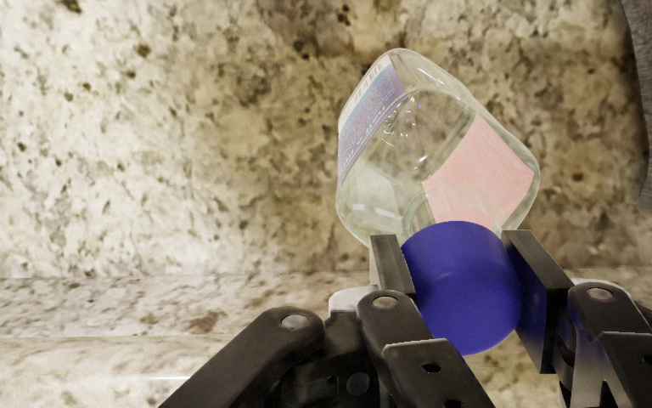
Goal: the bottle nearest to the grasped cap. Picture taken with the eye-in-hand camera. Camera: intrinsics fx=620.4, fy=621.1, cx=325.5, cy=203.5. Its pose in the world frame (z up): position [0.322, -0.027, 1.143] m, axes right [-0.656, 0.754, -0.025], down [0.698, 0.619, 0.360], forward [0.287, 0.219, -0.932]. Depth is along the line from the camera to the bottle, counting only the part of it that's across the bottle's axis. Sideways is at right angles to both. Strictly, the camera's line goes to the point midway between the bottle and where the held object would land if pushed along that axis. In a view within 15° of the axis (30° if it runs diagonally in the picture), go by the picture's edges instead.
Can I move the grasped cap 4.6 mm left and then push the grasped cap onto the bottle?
Not yet. That move goes the wrong way. Tilt the grasped cap's rear end 10 deg toward the camera, pivoting on its leading end. Shift the grasped cap 4.6 mm right. Then slide it straight on.
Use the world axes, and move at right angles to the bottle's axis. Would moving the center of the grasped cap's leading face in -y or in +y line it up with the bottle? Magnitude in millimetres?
2.4 mm +y
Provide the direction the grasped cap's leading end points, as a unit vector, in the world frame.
[-0.11, -0.15, -0.98]
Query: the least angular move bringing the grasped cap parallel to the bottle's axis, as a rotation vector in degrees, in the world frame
[9, -6, 0]
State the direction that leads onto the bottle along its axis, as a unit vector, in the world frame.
[0.00, 0.00, -1.00]
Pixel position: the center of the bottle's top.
(460, 250)
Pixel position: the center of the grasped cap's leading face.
(449, 268)
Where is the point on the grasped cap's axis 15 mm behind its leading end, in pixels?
(460, 305)
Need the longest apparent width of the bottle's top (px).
92
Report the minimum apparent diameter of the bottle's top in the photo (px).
81
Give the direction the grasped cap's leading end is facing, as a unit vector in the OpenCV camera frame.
[-0.02, -0.52, 0.85]
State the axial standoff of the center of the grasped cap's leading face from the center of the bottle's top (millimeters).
8.7
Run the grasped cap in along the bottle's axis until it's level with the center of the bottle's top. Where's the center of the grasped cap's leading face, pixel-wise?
(444, 254)
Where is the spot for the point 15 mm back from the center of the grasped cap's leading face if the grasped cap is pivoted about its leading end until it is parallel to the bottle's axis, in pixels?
(459, 296)
